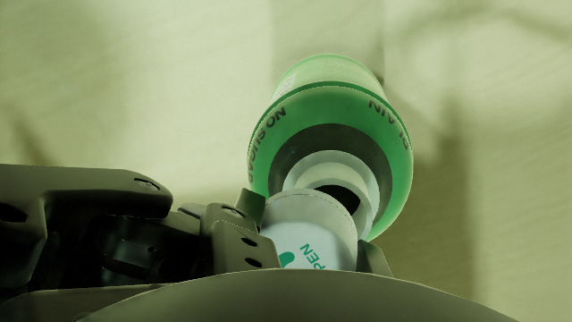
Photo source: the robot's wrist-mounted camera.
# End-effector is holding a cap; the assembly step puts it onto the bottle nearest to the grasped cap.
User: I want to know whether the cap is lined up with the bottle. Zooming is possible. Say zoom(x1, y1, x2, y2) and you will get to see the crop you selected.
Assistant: zoom(200, 102, 420, 322)
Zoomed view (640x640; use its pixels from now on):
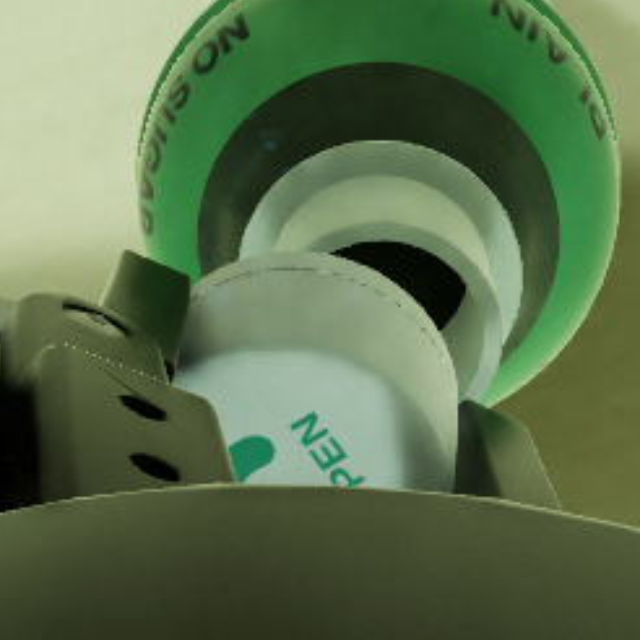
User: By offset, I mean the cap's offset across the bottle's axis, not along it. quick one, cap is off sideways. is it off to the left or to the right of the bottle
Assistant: to the left
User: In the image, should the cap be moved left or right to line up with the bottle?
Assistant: Right
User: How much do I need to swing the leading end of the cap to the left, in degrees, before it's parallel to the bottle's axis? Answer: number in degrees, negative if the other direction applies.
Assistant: 2
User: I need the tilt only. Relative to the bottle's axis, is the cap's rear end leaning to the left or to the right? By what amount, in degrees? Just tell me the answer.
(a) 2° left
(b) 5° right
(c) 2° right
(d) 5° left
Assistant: a
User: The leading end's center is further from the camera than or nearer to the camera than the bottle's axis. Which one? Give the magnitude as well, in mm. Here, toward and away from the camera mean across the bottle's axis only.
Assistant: further, 2 mm
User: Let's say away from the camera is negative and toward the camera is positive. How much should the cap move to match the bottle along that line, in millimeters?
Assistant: +2 mm
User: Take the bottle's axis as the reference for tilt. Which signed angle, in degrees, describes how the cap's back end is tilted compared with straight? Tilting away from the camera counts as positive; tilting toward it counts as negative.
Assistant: +5°
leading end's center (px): (298, 397)
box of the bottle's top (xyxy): [259, 222, 502, 451]
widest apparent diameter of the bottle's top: 244 px
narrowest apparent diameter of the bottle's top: 229 px
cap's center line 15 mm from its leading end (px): (286, 469)
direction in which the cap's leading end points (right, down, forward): [0.10, -0.32, 0.94]
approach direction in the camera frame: [0.06, -0.25, 0.97]
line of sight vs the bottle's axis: 19°
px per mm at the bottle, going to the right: 9.7
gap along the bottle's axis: 14 mm
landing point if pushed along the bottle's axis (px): (302, 350)
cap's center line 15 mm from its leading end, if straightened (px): (293, 457)
